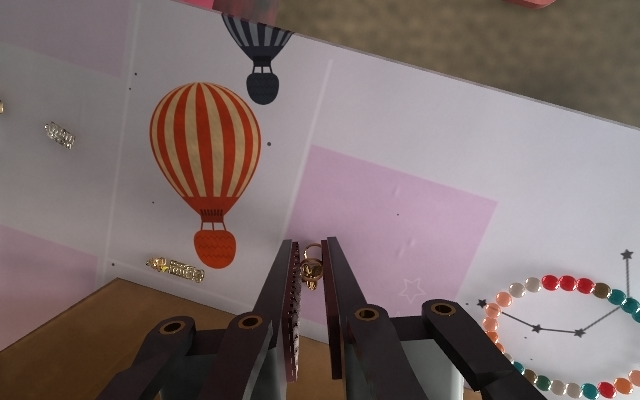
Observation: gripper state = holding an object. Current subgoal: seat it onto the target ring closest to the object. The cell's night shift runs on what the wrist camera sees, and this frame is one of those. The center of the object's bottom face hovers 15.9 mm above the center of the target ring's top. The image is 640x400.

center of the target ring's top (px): [315, 255]
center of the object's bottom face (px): [310, 268]
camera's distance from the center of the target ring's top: 18.4 cm
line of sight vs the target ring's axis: 24 degrees
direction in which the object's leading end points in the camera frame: [-0.03, -0.28, 0.96]
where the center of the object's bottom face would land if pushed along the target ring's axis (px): [315, 256]

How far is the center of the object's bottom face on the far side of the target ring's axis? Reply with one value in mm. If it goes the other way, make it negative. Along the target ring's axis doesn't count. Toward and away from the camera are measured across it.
0.2

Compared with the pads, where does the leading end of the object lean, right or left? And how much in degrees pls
Unclear from this view: somewhere between 6 degrees left and 41 degrees right. A closer look or another angle would help.
